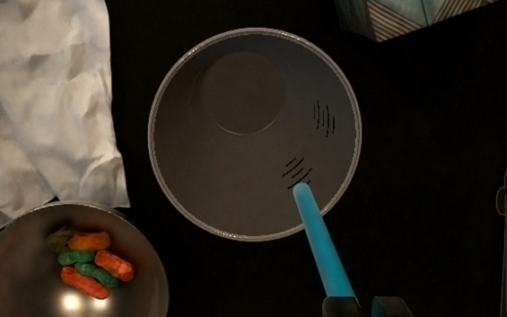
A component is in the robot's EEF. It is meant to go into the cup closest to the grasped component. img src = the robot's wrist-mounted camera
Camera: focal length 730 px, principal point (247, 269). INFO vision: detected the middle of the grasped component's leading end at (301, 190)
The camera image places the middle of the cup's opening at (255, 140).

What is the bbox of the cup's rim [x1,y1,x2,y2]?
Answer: [153, 33, 357, 237]

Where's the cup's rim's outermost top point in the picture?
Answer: (255, 32)

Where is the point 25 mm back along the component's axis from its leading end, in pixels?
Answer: (307, 207)

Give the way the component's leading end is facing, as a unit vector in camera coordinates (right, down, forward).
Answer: [-0.03, -0.36, 0.93]

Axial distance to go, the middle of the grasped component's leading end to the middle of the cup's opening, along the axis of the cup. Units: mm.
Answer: Hard to tell when looking along the axis: probably 12 to 47 mm. A side view would settle it.

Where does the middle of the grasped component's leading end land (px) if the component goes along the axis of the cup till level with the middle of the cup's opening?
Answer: (292, 169)

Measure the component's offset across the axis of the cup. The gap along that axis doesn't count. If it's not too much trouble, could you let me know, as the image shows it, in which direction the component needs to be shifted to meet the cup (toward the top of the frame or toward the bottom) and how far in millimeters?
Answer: Toward the top of the frame, 13.5 mm

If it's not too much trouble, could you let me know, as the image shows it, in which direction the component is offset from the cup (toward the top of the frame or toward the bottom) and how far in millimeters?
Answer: Toward the bottom of the frame, 13.5 mm

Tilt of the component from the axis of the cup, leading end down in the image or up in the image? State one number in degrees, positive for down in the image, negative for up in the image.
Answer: -1

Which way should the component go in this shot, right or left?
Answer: It should go left.

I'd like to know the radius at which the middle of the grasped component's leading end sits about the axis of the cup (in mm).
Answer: 22.0
